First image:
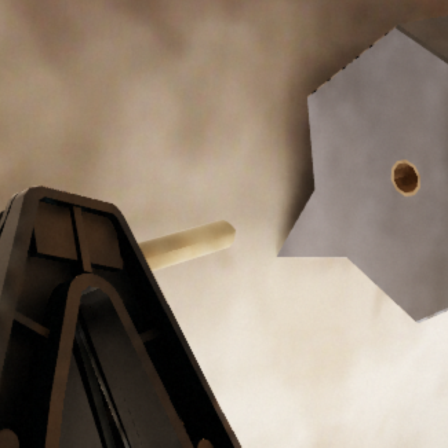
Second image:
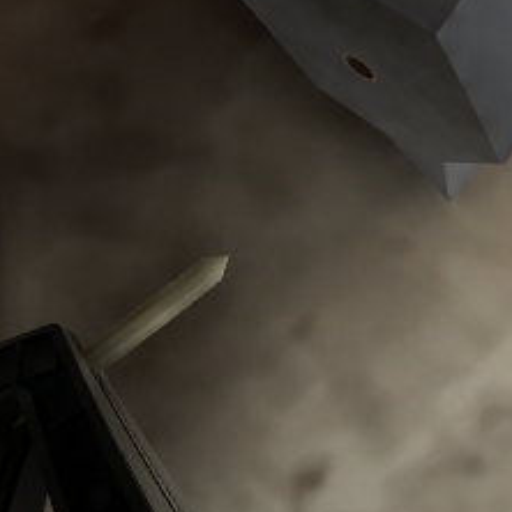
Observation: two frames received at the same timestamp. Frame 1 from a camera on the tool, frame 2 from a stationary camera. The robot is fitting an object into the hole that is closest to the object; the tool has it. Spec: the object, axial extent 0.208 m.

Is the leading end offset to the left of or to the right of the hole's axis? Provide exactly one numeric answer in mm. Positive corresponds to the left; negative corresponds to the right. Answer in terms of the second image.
-2.6
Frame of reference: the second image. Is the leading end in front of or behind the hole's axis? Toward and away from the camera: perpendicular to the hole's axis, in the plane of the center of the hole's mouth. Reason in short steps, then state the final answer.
The second image: leading end at [229, 254], hole at [359, 67]
The first image: leading end at [236, 230], hole at [405, 178]
Let g be the gap along the axis, d the offset away from the second image's camera, and s the offset to the right in the second image
s ≈ 2.6 mm
In the second image it looks 30.0 mm out along the axis: 0.95 g + 0.33 d - 0.01 s = 30.0
In the first image it looks 0.1 mm across the axis (down is positive): -0.62 d + 0.78 s = 0.1
Solving: g = 30.5 mm, d = 3.1 mm
Answer: Behind
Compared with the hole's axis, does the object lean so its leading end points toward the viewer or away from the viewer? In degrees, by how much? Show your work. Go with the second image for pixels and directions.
If it were straight, the object would be seen about 94° from end-on
It's seen about 82° from end-on
Its rear end leans 94 - 82 = 12° toward the viewer, so its leading end points away from the viewer
Answer: Away, 12 degrees
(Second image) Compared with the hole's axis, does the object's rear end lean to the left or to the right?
Left
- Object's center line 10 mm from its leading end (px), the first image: [190, 243]
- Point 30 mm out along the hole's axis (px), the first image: [256, 223]
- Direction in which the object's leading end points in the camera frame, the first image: [0.65, -0.09, 0.75]
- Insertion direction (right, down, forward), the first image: [0.81, -0.17, 0.56]
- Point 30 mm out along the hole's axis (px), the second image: [216, 239]
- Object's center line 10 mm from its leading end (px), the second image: [171, 300]
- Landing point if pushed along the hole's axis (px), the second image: [369, 85]
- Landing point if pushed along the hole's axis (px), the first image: [386, 184]
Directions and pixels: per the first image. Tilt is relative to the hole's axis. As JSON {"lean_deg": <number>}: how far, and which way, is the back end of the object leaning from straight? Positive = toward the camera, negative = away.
{"lean_deg": 15}
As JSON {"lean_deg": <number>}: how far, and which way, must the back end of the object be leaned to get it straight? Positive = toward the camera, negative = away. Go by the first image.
{"lean_deg": -15}
